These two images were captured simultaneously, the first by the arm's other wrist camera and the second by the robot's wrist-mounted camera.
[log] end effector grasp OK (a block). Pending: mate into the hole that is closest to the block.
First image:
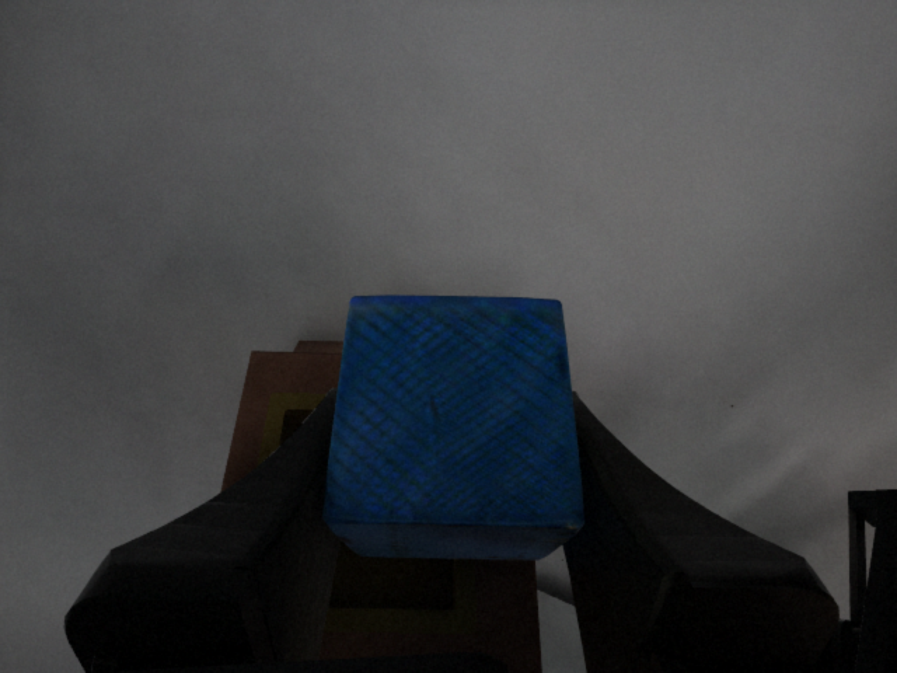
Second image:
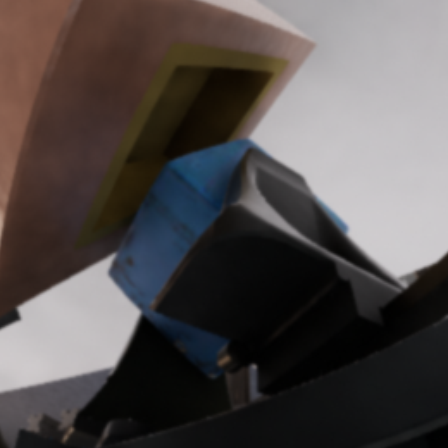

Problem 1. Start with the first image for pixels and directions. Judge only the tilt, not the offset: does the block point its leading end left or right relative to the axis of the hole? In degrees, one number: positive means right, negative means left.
1

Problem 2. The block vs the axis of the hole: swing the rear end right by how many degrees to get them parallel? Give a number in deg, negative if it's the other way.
1

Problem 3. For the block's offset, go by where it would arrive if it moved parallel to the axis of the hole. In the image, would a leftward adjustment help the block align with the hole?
Yes

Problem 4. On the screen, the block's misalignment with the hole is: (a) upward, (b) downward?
(a) upward
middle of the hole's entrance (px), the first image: (363, 500)
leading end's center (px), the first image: (451, 464)
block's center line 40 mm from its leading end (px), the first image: (453, 413)
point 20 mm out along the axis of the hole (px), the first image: (354, 483)
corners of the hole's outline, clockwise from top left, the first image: (285, 408), (456, 412), (455, 609), (251, 606)
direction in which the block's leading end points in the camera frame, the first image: [-0.01, 0.49, 0.87]
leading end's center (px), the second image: (178, 201)
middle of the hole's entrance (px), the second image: (189, 143)
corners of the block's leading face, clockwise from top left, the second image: (164, 159), (248, 135), (187, 226), (104, 274)
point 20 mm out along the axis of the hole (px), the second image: (239, 188)
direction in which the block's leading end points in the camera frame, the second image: [-0.72, -0.68, 0.14]
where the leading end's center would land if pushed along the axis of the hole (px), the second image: (172, 194)
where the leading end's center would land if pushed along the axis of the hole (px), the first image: (451, 467)

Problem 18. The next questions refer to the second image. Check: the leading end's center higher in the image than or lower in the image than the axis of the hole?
lower
